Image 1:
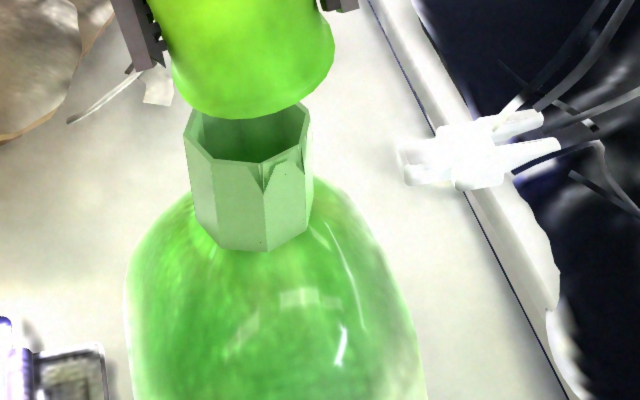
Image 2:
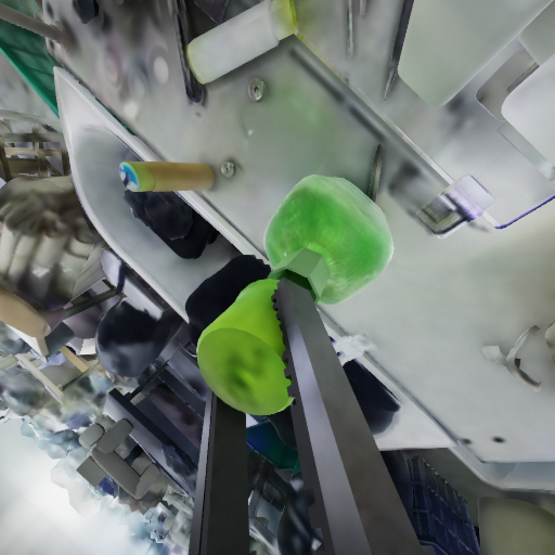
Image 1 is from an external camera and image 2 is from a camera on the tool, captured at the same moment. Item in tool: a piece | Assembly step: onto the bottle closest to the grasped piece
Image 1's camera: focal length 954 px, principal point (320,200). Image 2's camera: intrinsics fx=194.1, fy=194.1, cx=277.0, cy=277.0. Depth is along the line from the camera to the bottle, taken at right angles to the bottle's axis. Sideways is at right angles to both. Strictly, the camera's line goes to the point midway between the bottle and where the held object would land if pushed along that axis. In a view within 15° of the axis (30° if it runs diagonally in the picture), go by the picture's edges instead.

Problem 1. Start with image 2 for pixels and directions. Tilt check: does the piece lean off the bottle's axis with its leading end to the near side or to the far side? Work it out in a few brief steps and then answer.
Leading end at (273,317)
30 mm back along its center line: (238,364)
If it were straight, that would be at (234,373)
The difference has a component of 8.0 px to the near side
At about 1.7 px/mm, that's 8.0 / 1.7 = 4.7 mm
Its back end leans asin(4.7 / 30) = 9° that way, so its leading end points to the far side
Final answer: far side
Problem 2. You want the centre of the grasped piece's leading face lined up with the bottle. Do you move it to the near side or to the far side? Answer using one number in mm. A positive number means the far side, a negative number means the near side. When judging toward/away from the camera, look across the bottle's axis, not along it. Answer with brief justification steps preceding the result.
Image 2: leading end at (273,317), bottle at (289,294)
Image 1: leading end at (254,60), bottle at (248,123)
Let g be the gap along the axis, d the offset away from image 2's camera, and s the offset to the right in image 2
s ≈ 0.2 mm
In image 2 it looks 12.7 mm out along the axis: 0.6 g + 0.8 d = 12.7
In image 1 it looks 2.7 mm across the axis (right is positive): 0.95 d - 0.31 s = 2.7
Solving: g = 17.3 mm, d = 2.9 mm
Final answer: -2.9
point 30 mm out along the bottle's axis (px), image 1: (237,17)
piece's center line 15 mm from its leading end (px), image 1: (239,9)
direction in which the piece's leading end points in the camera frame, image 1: [0.15, 0.62, 0.77]
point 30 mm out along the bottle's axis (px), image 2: (262,332)
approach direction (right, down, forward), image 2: [0.39, -0.42, 0.82]
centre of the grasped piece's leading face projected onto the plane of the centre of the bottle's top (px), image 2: (287,298)
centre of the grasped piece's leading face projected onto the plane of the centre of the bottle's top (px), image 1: (259,119)
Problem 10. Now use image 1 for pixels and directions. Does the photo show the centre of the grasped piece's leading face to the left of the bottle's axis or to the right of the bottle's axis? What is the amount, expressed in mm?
right, 2.7 mm
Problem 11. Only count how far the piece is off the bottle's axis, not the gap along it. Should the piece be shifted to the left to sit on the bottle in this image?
Yes
